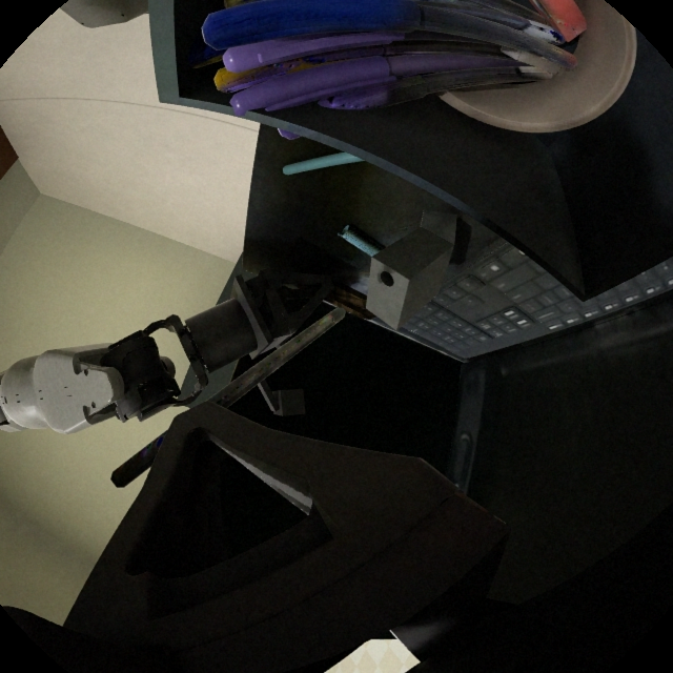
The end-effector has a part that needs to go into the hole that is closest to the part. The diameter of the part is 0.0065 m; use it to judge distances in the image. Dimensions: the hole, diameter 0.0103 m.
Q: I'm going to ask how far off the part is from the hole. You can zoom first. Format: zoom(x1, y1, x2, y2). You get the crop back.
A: zoom(290, 240, 430, 380)
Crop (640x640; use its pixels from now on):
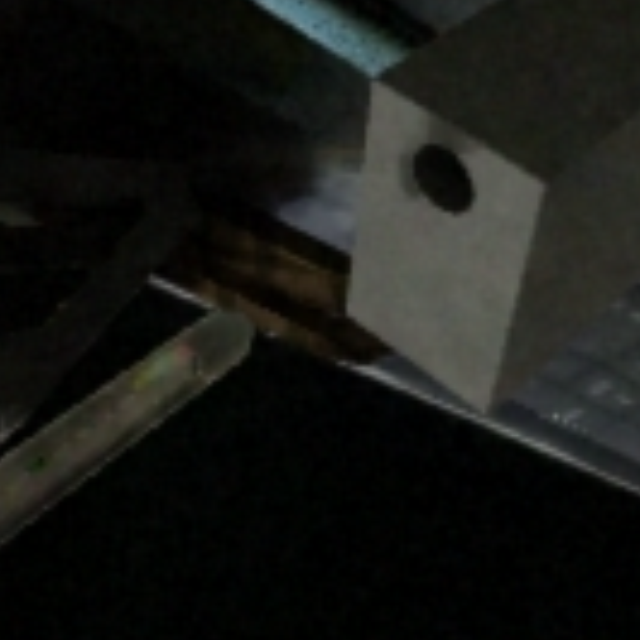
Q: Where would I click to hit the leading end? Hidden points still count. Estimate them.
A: (236, 328)
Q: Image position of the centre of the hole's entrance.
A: (443, 179)
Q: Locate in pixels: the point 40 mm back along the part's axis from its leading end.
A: (31, 477)
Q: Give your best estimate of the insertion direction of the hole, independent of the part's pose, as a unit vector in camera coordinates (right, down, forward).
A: [0.71, -0.56, 0.43]
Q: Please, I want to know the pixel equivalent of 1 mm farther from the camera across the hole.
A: 4.8
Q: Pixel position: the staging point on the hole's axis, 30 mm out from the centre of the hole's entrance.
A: (286, 293)
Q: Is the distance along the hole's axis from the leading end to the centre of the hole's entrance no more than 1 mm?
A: no
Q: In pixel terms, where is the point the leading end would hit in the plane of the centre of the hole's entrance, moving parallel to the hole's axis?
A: (425, 191)
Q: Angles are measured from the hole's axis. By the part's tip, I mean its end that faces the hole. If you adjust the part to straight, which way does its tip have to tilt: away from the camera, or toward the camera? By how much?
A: Toward the camera, 23 degrees
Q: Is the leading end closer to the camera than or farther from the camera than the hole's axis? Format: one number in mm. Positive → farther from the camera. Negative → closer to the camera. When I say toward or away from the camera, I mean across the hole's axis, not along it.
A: 5
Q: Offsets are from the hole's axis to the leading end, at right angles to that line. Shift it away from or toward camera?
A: Toward
